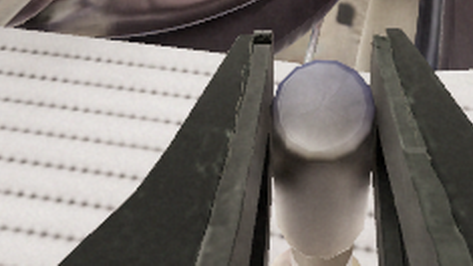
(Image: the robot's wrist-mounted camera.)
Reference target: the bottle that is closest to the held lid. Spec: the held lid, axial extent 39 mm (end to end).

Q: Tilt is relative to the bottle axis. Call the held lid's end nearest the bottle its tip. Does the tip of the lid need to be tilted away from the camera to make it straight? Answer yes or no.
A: no

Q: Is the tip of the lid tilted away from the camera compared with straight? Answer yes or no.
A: yes

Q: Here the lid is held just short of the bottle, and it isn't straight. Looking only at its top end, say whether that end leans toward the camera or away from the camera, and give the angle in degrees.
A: Toward the camera, 3°
